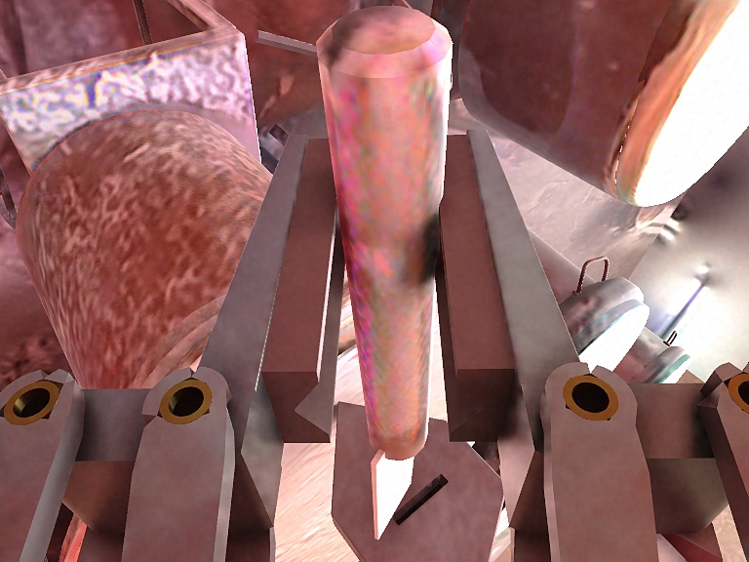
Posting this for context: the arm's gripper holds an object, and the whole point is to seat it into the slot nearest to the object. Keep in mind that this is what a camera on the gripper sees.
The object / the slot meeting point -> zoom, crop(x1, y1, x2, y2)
crop(270, 362, 470, 562)
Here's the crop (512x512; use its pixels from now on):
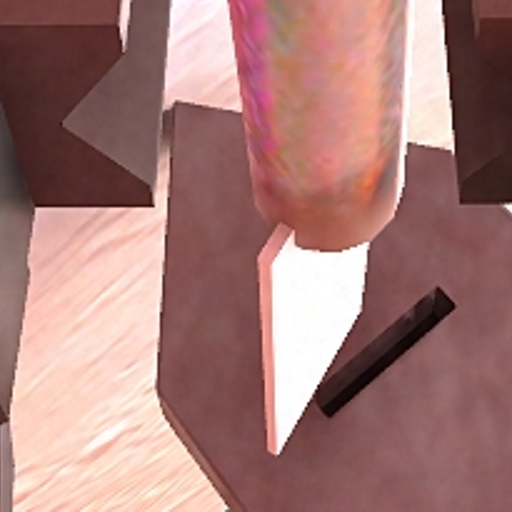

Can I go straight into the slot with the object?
No. Roll the object 19° clockwise, as seen from its tail end. Shift the object 12.7 mm right and 10.3 mm to the far side. Then slide it straight in.

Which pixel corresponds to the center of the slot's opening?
x=384, y=350

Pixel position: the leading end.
x=315, y=377

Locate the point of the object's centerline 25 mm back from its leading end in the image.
x=315, y=333

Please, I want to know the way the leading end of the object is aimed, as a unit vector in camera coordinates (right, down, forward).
[0.03, 0.63, 0.78]

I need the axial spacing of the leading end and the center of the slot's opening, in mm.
13.5 mm

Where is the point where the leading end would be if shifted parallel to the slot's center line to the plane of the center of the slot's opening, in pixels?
x=315, y=400
